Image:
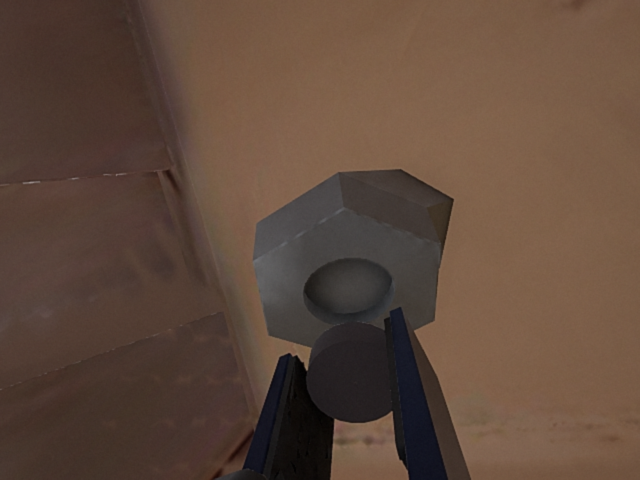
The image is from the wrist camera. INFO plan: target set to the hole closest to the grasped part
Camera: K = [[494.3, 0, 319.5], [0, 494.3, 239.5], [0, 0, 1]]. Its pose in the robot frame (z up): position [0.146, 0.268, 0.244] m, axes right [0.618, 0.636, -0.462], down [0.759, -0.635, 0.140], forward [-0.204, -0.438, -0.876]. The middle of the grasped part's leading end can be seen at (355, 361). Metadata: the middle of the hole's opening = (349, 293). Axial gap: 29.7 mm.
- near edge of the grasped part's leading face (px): (351, 320)
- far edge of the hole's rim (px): (353, 325)
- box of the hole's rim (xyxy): [302, 257, 395, 326]
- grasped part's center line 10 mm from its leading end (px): (355, 382)
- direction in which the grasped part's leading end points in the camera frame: [0.07, -0.35, 0.93]
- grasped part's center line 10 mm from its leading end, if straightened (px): (359, 389)
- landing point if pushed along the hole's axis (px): (347, 294)

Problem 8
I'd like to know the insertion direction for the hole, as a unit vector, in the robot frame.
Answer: [-0.64, 0.00, -0.77]

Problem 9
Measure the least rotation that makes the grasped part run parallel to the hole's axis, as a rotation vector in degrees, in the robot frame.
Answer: [6, 15, -5]

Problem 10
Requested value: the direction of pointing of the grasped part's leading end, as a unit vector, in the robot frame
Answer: [-0.41, -0.14, -0.90]

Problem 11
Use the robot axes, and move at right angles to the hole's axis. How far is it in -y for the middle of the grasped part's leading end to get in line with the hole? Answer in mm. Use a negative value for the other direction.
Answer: -0.5

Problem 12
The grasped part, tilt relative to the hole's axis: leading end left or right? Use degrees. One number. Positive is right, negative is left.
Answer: 5

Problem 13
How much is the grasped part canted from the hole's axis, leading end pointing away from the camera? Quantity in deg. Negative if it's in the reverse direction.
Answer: 17

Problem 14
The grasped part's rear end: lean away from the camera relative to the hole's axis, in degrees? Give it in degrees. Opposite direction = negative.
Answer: -17

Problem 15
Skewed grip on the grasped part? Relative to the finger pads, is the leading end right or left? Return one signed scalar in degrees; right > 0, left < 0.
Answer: 0
